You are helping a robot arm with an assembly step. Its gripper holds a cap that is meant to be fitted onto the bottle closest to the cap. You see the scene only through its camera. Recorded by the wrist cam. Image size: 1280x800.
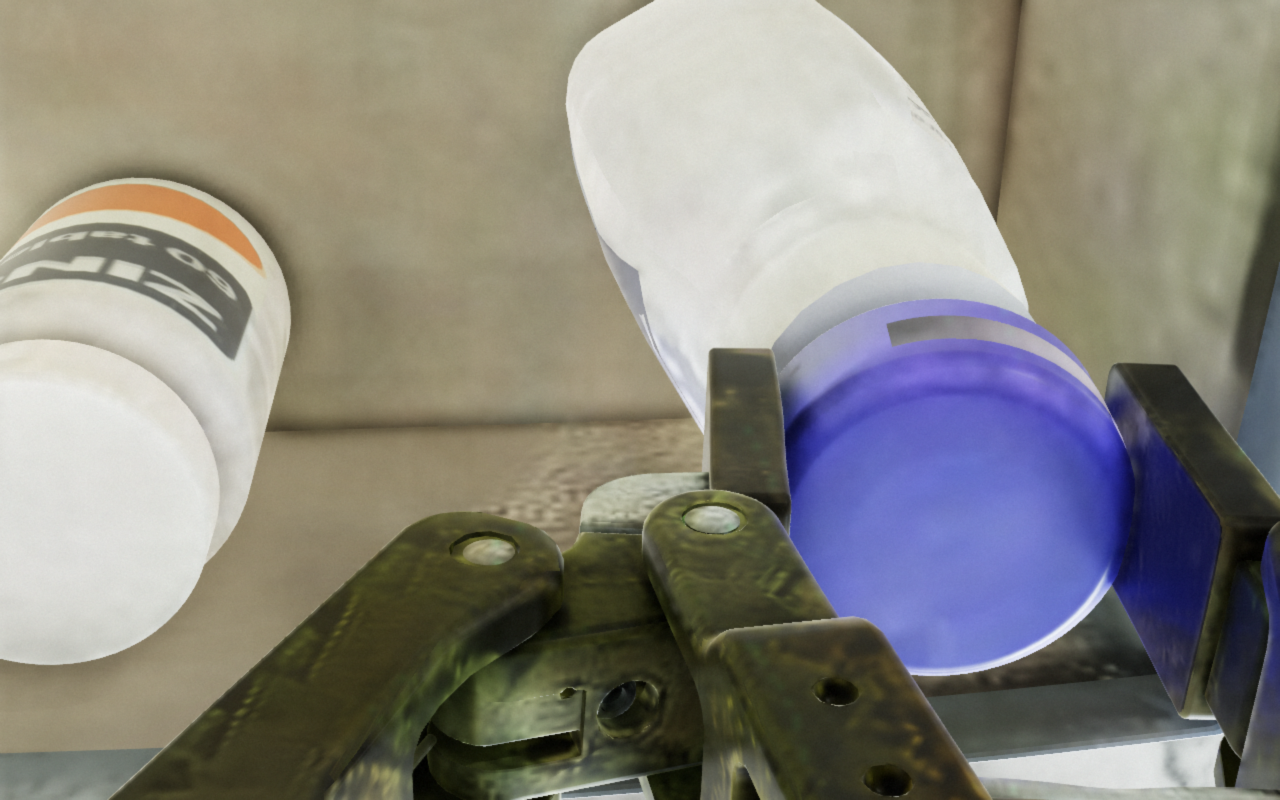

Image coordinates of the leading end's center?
[924, 453]
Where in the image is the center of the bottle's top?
[904, 409]
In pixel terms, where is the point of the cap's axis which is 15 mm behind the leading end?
[943, 523]
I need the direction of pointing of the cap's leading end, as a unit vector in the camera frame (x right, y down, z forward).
[0.04, -0.45, 0.89]
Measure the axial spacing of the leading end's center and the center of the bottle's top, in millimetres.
6 mm
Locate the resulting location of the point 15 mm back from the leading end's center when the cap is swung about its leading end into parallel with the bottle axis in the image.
[967, 513]
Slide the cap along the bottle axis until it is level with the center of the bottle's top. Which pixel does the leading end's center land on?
[910, 432]
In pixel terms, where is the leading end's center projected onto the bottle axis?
[919, 430]
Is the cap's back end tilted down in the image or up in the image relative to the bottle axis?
down
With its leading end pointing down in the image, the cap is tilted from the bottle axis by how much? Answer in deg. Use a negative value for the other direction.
-4.0
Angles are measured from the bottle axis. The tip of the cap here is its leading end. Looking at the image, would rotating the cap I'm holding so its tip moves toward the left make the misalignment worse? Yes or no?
No
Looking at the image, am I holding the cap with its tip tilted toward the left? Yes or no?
No
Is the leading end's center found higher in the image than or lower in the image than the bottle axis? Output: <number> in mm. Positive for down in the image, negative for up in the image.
3
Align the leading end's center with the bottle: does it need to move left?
yes
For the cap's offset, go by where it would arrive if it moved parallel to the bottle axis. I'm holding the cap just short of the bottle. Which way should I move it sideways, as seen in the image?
Left.
